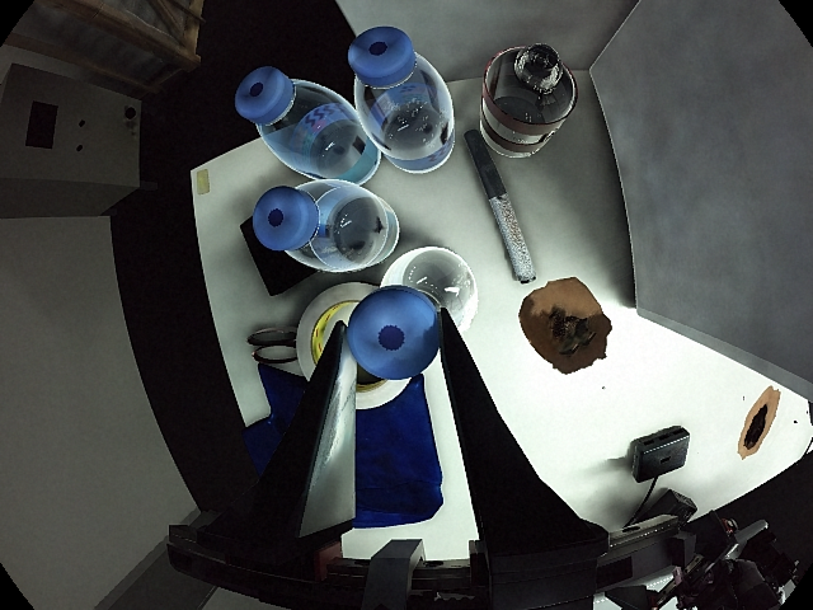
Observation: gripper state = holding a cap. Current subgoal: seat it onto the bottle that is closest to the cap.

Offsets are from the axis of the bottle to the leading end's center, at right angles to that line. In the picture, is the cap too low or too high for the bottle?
It's too high in the picture.

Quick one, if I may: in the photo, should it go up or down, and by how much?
Down, 3 mm

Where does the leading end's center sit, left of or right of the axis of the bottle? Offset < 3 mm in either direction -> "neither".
neither

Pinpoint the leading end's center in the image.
(396, 327)

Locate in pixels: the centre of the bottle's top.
(416, 315)

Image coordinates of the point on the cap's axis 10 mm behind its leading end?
(393, 336)

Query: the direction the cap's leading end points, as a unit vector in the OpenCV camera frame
[0.10, -0.20, 0.97]

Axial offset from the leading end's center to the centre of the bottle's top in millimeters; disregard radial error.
Hard to tell from nearly end-on: probably 25 to 42 mm. A look from the side would settle it.

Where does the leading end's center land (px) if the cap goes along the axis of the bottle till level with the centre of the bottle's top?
(412, 308)

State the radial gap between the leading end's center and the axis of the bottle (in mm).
4 mm
